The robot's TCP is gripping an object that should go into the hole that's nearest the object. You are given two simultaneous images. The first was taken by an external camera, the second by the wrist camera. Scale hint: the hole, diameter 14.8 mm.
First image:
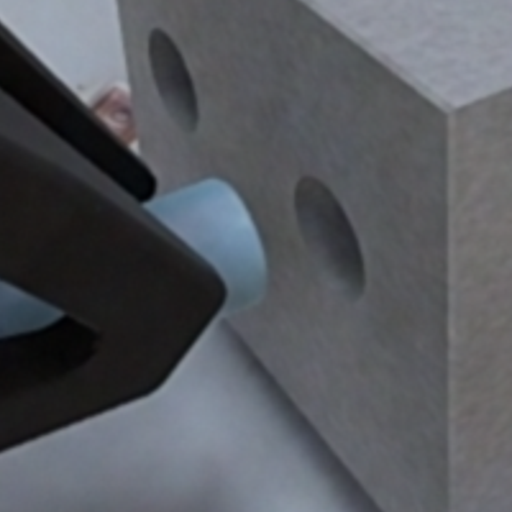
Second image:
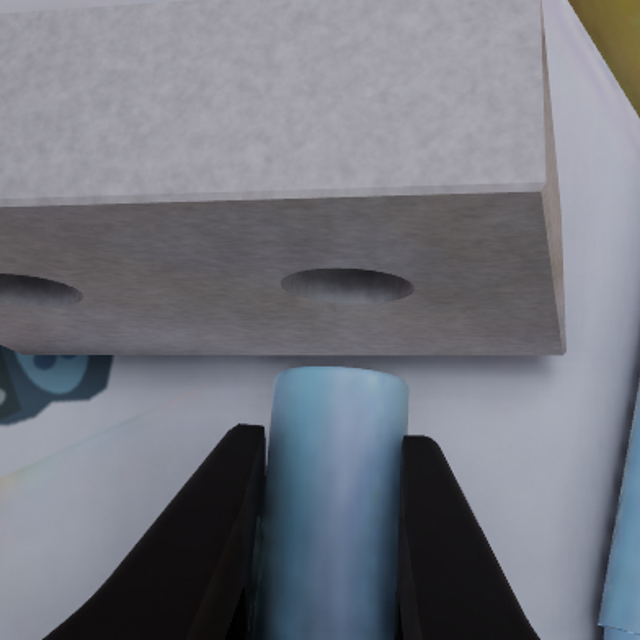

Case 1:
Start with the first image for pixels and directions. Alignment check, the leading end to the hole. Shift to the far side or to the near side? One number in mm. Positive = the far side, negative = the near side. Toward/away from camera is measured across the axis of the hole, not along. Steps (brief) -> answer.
The first image: leading end at (238, 238), hole at (328, 239)
The second image: leading end at (341, 379), hole at (347, 287)
Let g be the gap along the axis, d the offset away from the first image's camera, and s the offset downward in the first image
s ≈ -3.7 mm
In the first image it looks 8.7 mm out along the axis: 0.93 g + 0.38 d = 8.7
In the second image it looks -0.2 mm across the axis (right is positive): -0.59 d + 0.81 s = -0.2
Solving: g = 11.3 mm, d = -4.7 mm
=> 4.7

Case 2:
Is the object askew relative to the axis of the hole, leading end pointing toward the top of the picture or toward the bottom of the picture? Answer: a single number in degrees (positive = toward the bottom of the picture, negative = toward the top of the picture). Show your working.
Leading end at (238, 238)
20 mm back along its center line: (59, 309)
If it were straight, that would be at (61, 310)
The difference has a component of 2.1 px toward the top of the picture
At about 10.14 px/mm, that's 2.1 / 10.14 = 0.2 mm
Its rear end leans asin(0.2 / 20) = 1° that way, so its leading end points toward the bottom of the picture
=> 1

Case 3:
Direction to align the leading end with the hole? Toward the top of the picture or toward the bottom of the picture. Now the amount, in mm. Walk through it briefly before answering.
Leading end at (238, 238), hole at (328, 239)
Gap along the axis ≈ 11.3 mm
Pushed straight in, it lands at (331, 201)
Its miss has a component of 33.9 px toward the top of the picture
Scale that way ≈ 9.27 px/mm
Offset = 33.9 / 9.27 = 3.7 mm
=> 3.7 mm down

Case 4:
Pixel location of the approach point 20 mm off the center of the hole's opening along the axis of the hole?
(165, 306)

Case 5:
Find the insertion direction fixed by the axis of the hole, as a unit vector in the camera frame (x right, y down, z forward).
[0.88, -0.31, 0.36]

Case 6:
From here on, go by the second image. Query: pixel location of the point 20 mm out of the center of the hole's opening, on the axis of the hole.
(339, 474)

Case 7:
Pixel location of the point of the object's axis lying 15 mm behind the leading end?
(332, 535)

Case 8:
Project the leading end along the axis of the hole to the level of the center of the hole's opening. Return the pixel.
(346, 271)

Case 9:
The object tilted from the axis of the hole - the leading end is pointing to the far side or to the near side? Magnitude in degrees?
0°

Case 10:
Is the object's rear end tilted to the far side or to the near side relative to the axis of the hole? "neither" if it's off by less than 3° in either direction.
neither
